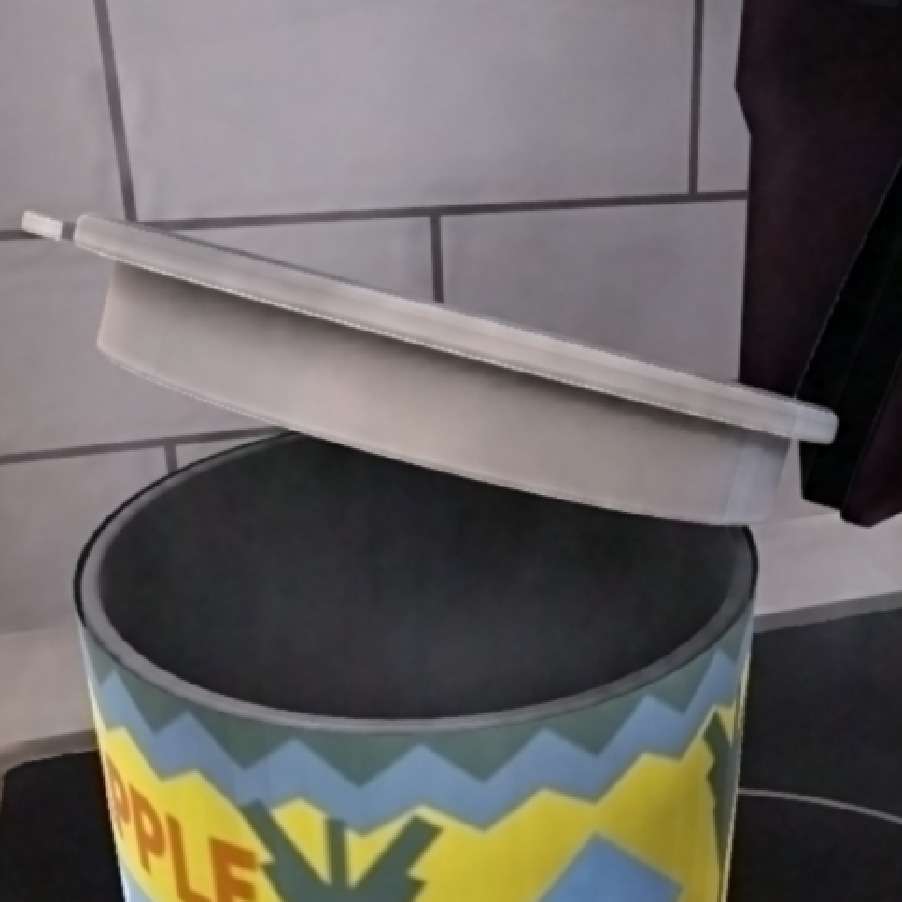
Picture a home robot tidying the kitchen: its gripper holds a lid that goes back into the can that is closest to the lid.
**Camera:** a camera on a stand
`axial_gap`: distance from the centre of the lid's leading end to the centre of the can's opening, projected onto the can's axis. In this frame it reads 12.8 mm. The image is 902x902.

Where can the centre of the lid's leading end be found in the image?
(440, 426)
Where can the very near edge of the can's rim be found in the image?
(424, 718)
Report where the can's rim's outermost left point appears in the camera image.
(106, 544)
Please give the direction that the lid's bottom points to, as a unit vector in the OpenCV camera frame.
[-0.26, 0.96, 0.11]
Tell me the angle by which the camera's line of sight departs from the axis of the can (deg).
63
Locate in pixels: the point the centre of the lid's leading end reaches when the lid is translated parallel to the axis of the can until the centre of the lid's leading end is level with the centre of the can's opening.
(443, 556)
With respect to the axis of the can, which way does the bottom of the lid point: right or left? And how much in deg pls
16° left
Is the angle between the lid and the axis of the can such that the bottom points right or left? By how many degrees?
16° left
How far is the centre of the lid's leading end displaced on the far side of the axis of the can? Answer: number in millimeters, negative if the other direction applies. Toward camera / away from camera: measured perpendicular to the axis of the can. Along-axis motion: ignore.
-4.7
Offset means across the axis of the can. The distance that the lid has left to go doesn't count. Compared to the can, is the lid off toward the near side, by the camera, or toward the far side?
Toward the near side, 4.7 mm.
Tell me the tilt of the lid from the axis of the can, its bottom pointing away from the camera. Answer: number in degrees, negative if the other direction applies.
-16
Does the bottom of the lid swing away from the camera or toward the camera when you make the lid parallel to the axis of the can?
Away
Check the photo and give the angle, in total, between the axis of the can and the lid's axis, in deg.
22
